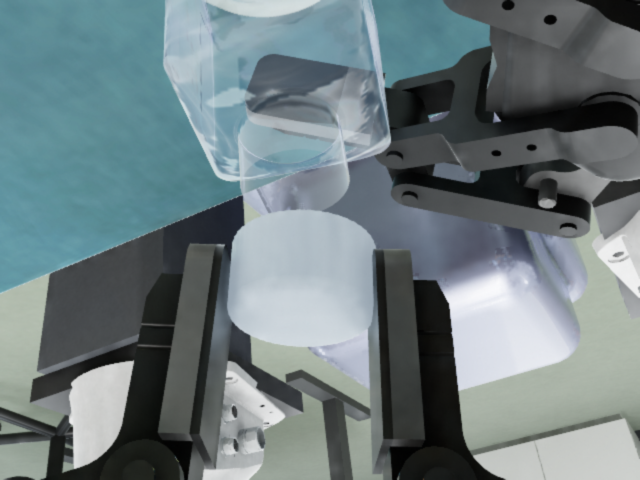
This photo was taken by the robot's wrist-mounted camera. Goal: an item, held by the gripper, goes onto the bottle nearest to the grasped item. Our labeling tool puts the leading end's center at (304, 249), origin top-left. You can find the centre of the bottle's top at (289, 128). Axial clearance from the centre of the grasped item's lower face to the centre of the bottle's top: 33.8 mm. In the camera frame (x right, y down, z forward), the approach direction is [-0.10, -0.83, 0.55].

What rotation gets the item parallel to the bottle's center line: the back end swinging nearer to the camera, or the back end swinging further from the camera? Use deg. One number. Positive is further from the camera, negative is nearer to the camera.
-1
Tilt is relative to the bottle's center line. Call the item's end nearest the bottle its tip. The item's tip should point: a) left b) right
a
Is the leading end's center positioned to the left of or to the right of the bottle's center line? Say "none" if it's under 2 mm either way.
none
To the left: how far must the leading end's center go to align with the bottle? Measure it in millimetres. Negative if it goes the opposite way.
0.4
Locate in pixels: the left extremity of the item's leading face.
(232, 249)
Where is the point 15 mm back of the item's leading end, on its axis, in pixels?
(301, 315)
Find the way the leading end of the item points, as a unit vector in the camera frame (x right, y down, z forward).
[0.02, -0.85, 0.53]
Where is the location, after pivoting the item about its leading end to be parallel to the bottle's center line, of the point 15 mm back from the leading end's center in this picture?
(311, 314)
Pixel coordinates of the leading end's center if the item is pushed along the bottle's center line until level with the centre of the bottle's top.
(291, 127)
